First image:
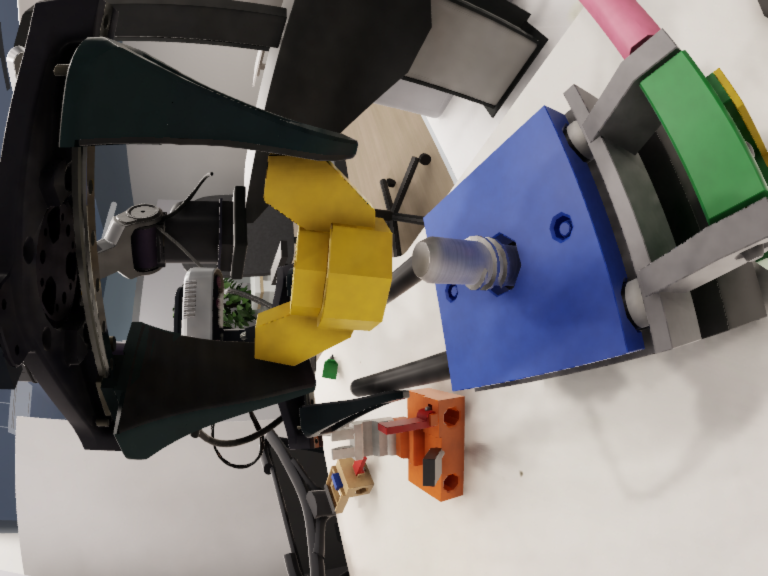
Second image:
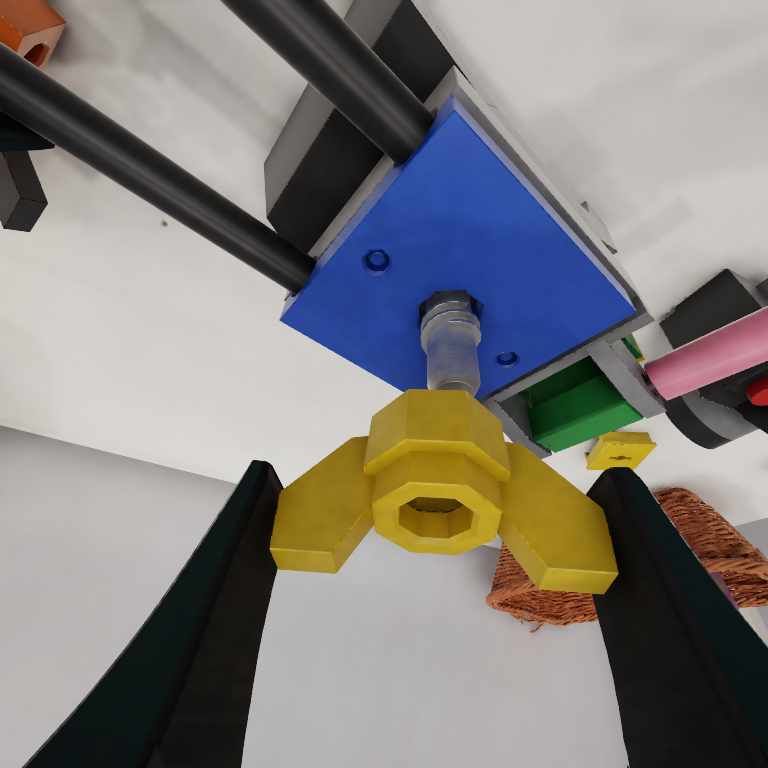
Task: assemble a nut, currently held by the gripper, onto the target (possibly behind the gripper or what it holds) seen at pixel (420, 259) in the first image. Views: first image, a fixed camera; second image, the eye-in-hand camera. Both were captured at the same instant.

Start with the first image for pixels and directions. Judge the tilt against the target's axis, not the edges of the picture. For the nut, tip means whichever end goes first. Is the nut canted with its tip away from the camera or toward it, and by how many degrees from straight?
Tip toward the camera, 11°
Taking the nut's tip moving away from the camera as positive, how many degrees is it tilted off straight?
-11°
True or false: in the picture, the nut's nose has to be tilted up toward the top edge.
True
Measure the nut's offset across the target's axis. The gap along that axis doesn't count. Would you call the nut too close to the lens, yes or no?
No
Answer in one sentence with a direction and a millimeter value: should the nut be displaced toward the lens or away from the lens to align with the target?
It should be displaced 2.2 mm toward the lens.
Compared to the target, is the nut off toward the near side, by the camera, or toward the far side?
Toward the far side, 2.2 mm.
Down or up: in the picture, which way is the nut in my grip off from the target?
down
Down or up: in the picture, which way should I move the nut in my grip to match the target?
up
